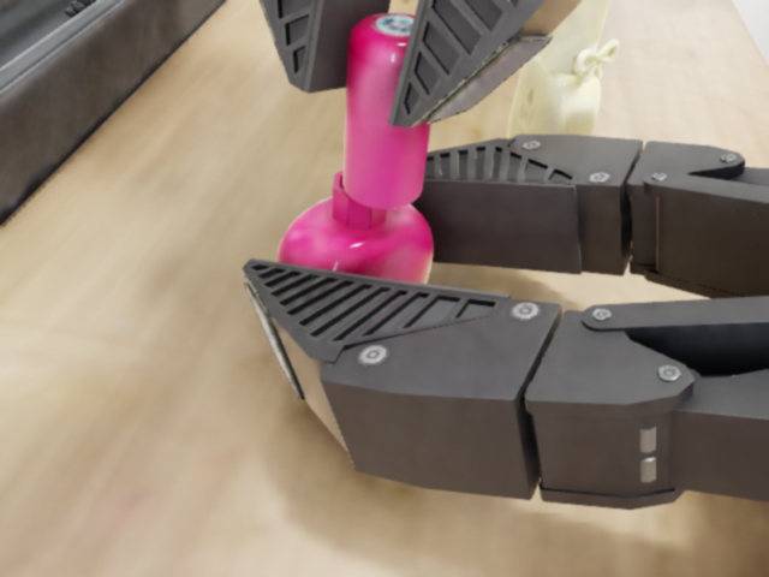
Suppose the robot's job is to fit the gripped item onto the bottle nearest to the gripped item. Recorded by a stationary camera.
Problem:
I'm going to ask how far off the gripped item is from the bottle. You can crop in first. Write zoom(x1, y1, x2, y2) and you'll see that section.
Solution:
zoom(240, 0, 510, 270)
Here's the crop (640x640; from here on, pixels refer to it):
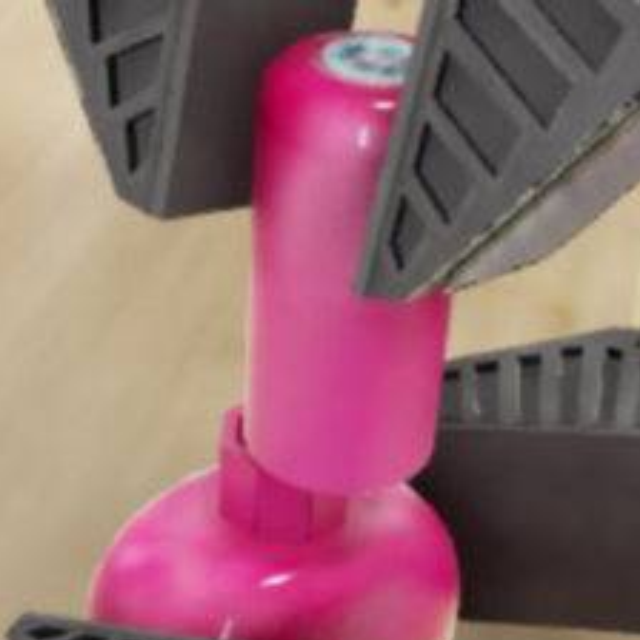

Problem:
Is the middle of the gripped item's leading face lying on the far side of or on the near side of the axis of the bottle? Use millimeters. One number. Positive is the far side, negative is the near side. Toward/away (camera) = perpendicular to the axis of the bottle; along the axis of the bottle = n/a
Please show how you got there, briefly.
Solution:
Lower end at (338, 440), bottle at (288, 431)
Gap along the axis ≈ 1.6 mm
Pushed straight on, it lands at (336, 454)
Its miss has a component of 19.4 px to the near side
Scale that way ≈ 5.99 px/mm
Offset = 19.4 / 5.99 = 3.2 mm
Final answer: -3.2

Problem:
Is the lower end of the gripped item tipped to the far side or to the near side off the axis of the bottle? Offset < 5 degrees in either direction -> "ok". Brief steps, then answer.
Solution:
If it were straight, the gripped item would be seen about 55° from end-on
It's seen about 54° from end-on
Its tail end leans 55 - 54 = 1° to the near side, so its lower end points to the far side
Final answer: ok
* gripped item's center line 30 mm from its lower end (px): (363, 138)
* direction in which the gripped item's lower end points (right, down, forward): [-0.07, 0.70, 0.71]
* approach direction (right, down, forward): [-0.07, 0.72, 0.69]
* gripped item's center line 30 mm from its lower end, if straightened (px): (363, 135)
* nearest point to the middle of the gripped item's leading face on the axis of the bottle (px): (289, 417)
